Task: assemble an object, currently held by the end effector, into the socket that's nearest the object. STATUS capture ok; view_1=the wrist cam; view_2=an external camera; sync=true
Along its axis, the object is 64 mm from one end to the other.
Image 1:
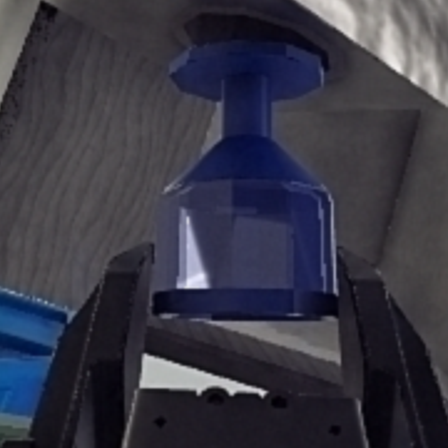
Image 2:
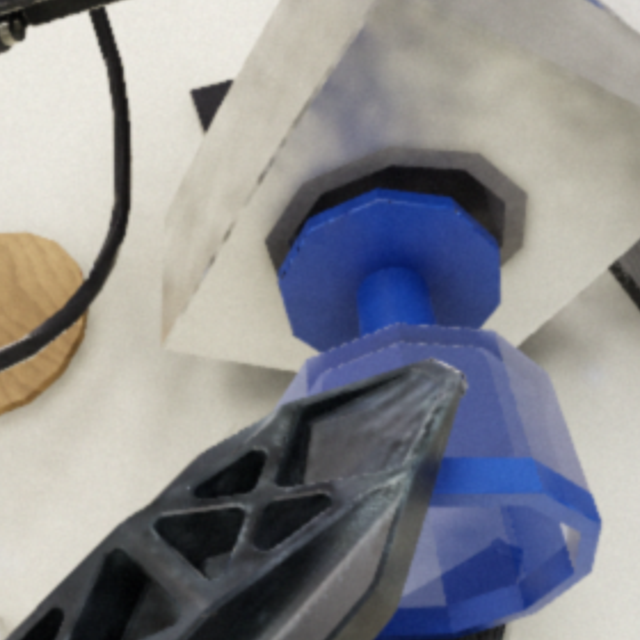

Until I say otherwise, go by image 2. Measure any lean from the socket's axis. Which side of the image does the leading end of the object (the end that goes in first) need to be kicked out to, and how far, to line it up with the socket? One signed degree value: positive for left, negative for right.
2°
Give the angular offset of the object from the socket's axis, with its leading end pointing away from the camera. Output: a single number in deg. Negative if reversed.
14
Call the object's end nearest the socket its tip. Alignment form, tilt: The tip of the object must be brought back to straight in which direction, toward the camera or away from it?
The tip must be brought back 14° toward the camera.
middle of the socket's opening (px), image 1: (256, 47)
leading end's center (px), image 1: (247, 67)
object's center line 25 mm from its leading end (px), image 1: (246, 156)
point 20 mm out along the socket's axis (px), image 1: (238, 112)
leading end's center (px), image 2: (390, 281)
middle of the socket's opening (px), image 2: (400, 243)
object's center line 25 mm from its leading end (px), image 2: (405, 375)
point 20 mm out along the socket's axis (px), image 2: (418, 327)
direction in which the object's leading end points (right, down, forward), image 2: [-0.19, -0.58, 0.79]
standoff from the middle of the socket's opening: 7.8 mm
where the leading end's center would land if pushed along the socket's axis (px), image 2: (384, 250)
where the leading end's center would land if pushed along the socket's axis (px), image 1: (253, 42)
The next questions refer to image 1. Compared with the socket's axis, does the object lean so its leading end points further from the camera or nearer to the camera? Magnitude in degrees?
1° further
